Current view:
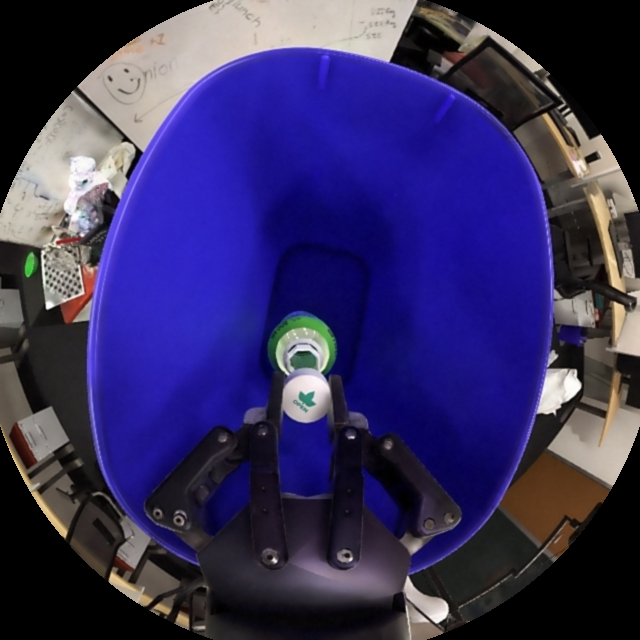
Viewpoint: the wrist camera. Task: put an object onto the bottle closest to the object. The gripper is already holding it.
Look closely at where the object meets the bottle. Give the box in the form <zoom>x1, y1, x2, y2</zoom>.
<zoom>250, 320, 350, 420</zoom>
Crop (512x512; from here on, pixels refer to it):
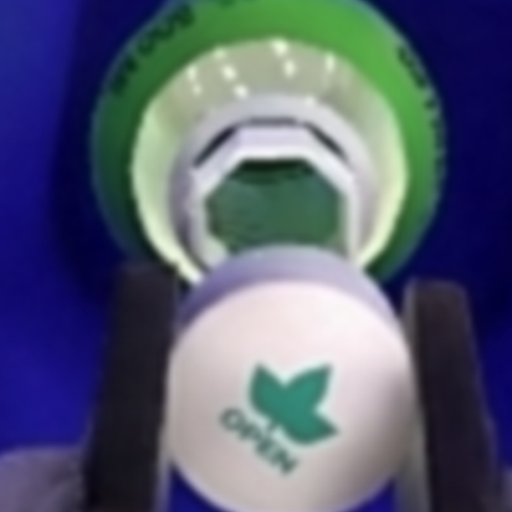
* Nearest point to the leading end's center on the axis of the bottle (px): (278, 256)
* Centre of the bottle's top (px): (275, 229)
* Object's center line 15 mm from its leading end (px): (287, 392)

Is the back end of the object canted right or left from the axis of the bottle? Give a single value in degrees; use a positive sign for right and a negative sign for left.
0

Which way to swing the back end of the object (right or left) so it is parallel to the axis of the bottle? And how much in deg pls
0°

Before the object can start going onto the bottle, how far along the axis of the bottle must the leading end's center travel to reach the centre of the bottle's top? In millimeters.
Hard to tell when looking along the axis: about 2 to 19 mm. A look from the side would help.
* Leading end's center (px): (284, 357)

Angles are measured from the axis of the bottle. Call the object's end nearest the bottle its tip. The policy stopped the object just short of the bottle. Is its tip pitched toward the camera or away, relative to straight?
Its tip is pitched away from the camera.

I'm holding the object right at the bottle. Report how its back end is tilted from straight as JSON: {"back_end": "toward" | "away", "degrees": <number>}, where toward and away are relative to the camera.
{"back_end": "toward", "degrees": 5}
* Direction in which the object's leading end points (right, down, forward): [-0.08, 0.02, 1.00]

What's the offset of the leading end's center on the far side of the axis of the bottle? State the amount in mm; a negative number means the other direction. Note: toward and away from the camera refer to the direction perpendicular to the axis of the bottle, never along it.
+13.5

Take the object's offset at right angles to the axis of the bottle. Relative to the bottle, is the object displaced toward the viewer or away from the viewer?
Away from the viewer
